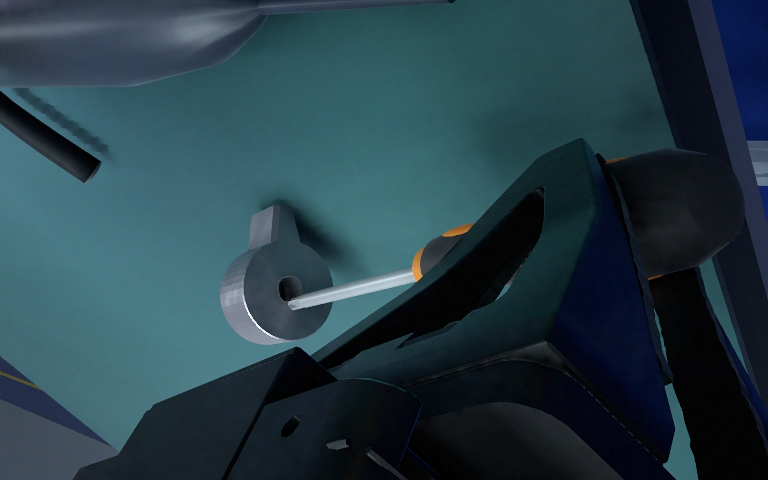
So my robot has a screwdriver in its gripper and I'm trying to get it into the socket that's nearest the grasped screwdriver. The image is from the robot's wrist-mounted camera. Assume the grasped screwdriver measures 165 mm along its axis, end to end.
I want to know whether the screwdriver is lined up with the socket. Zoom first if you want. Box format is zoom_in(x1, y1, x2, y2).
zoom_in(250, 250, 350, 350)
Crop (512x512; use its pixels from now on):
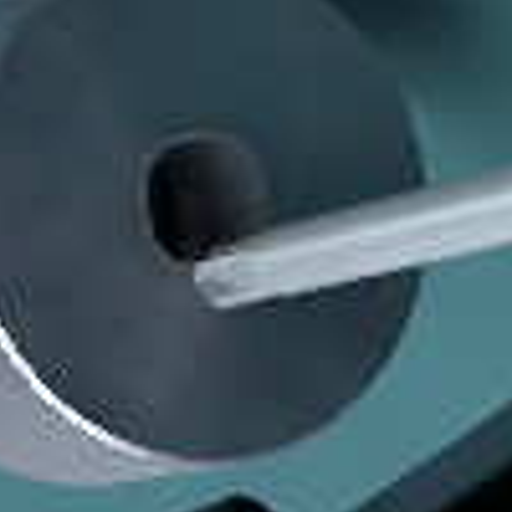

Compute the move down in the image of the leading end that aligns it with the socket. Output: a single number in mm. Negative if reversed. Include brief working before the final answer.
Leading end at (204, 280), socket at (204, 202)
Gap along the axis ≈ 0.5 mm
Pushed straight in, it lands at (201, 281)
Its miss has a component of 75.7 px down in the image
Scale that way ≈ 15.8 px/mm
Offset = 75.7 / 15.8 = 4.8 mm
Answer: -4.8

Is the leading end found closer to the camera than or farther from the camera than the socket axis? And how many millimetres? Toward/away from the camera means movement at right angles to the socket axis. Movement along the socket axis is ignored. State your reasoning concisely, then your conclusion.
Leading end at (204, 280), socket at (204, 202)
Gap along the axis ≈ 0.5 mm
Pushed straight in, it lands at (201, 281)
Its miss has a component of 22.3 px closer to the camera
Scale that way ≈ 14.11 px/mm
Offset = 22.3 / 14.11 = 1.6 mm
Answer: closer, 1.6 mm

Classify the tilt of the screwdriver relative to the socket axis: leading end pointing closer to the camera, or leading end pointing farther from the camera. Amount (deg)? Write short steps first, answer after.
If it were straight, the screwdriver would be seen about 27° from end-on
It's seen about 26° from end-on
Its tail end leans 27 - 26 = 1° closer to the camera, so its leading end points farther from the camera
Answer: farther, 1 deg
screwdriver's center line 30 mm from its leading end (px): (431, 223)
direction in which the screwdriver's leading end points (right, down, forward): [-0.53, 0.17, 0.83]
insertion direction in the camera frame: [-0.54, 0.17, 0.82]
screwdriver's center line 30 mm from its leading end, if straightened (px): (440, 223)
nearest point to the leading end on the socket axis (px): (207, 201)
